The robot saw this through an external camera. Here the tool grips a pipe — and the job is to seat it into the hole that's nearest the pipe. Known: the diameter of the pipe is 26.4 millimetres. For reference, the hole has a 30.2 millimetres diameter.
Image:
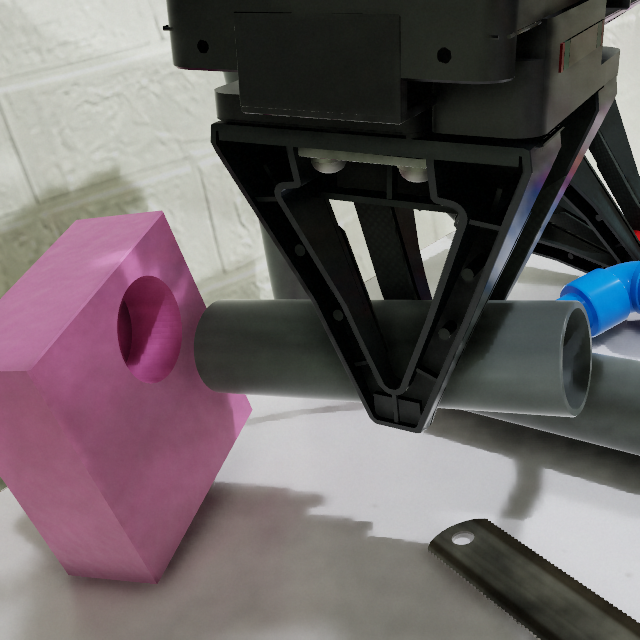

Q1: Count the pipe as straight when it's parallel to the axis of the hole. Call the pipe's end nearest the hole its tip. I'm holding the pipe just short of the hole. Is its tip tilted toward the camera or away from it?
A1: Away from the camera.
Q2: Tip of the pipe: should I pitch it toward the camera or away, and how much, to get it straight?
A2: Toward, 6°
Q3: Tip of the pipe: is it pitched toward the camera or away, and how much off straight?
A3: Away, 6°
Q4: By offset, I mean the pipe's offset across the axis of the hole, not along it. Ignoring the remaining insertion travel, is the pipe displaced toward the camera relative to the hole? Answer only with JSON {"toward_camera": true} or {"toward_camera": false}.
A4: {"toward_camera": false}
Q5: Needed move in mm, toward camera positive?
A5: 10.8 mm
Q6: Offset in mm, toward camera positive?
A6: -10.8 mm
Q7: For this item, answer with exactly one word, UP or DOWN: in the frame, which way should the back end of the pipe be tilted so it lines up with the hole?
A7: UP
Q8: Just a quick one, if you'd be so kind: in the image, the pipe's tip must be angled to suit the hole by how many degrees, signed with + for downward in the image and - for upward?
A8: +3°
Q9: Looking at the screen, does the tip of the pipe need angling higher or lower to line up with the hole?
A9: Lower
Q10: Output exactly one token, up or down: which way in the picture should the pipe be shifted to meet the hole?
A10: up
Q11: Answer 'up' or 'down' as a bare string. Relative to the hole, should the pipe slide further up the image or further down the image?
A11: up
